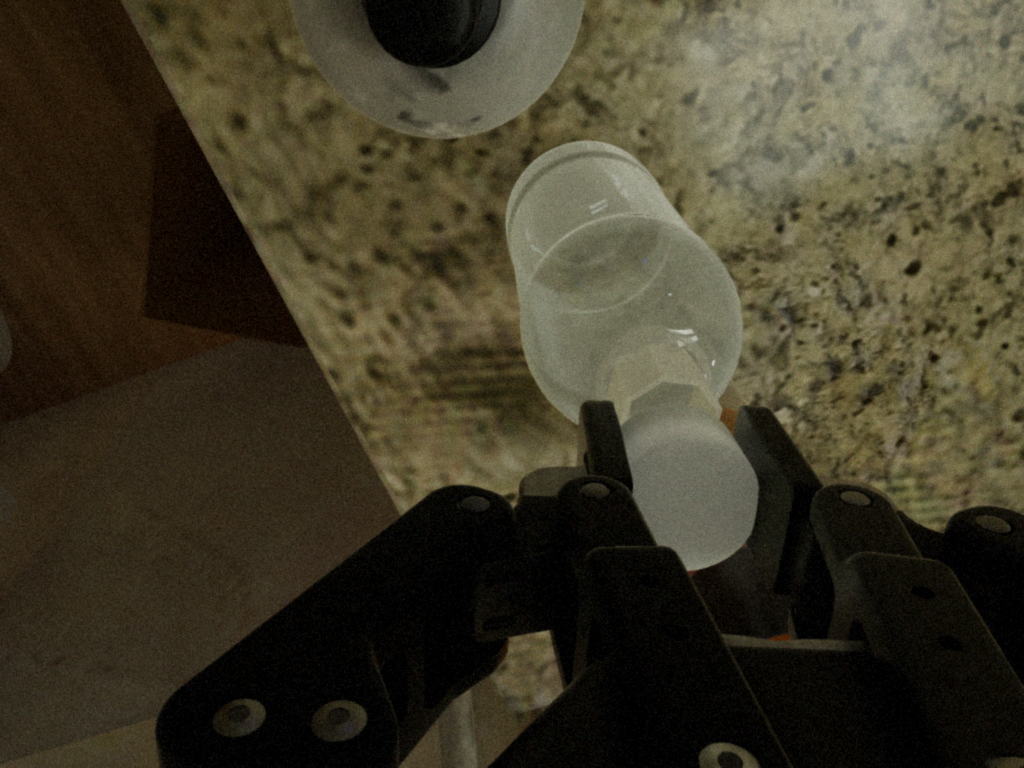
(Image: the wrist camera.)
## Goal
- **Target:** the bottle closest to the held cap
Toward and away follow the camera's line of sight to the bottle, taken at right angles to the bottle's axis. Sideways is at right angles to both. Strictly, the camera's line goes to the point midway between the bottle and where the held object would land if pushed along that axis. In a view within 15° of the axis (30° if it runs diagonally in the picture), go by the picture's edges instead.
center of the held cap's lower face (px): (670,468)
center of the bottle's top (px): (669,421)
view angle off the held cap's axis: 25°
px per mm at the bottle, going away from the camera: 3.7
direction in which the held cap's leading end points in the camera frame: [0.02, -0.30, 0.96]
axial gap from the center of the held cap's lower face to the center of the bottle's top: 13 mm
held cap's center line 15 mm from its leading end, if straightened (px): (687,512)
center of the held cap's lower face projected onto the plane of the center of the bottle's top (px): (657,436)
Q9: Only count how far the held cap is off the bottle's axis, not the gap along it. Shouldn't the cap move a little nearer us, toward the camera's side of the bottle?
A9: Yes
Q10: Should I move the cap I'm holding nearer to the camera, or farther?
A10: I should move it nearer.
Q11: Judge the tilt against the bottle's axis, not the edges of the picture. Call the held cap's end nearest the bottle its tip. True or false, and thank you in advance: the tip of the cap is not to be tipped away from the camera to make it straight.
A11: True
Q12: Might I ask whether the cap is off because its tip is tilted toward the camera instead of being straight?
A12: No
